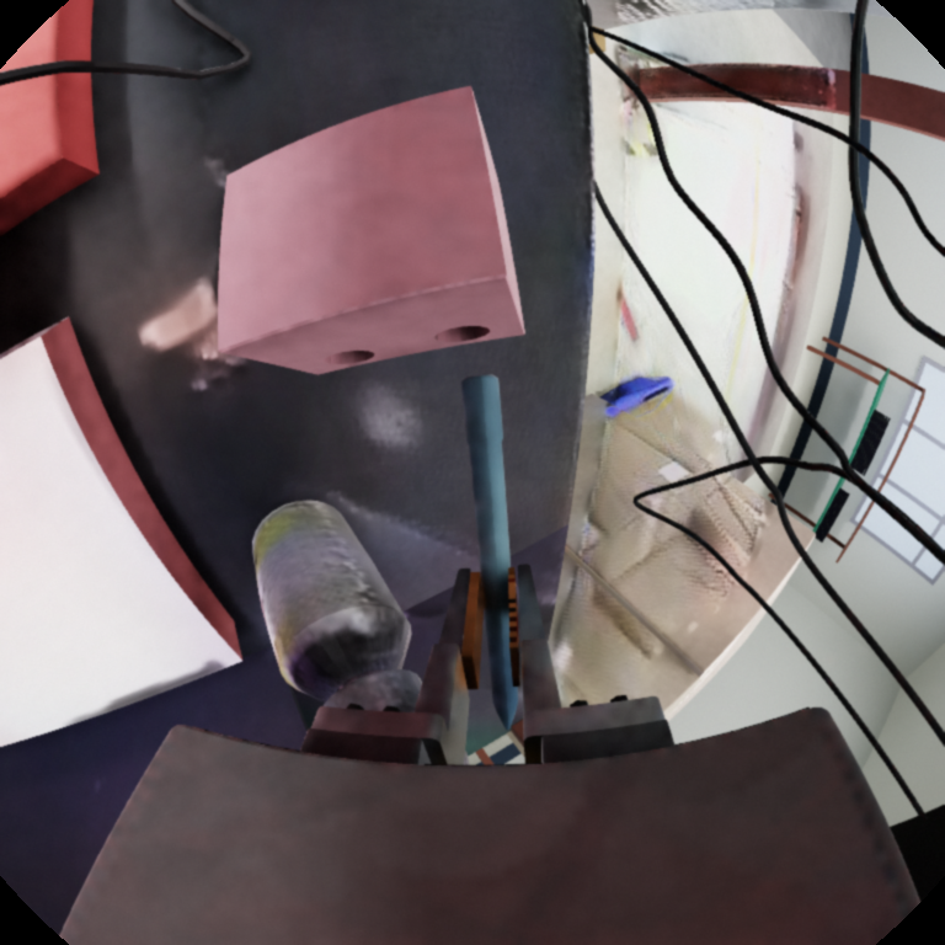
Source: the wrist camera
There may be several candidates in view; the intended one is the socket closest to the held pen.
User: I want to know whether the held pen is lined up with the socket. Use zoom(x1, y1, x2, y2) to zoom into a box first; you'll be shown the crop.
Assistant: zoom(360, 310, 560, 510)
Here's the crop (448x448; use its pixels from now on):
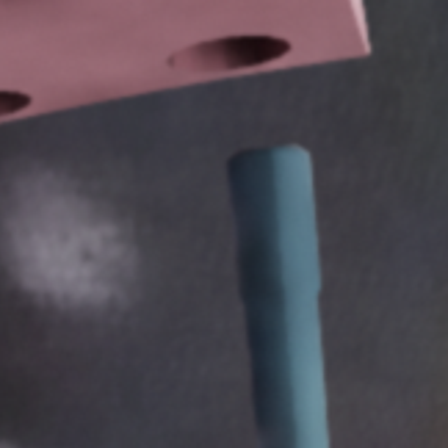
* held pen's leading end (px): (266, 147)
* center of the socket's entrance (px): (228, 54)
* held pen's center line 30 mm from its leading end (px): (286, 369)
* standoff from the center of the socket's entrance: 10.8 mm
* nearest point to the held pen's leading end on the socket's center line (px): (239, 138)
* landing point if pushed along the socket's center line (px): (256, 68)

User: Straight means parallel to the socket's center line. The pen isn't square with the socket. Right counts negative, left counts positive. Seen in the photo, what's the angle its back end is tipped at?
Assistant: 2°

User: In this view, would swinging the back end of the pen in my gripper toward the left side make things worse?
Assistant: Yes

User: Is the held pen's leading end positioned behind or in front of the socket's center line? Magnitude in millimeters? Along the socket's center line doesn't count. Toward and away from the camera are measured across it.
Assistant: behind, 9.1 mm

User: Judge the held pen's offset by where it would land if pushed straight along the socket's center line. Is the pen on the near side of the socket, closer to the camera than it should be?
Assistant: No

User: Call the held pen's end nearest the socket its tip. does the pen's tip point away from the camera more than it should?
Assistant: no

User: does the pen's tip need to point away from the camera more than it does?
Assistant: yes
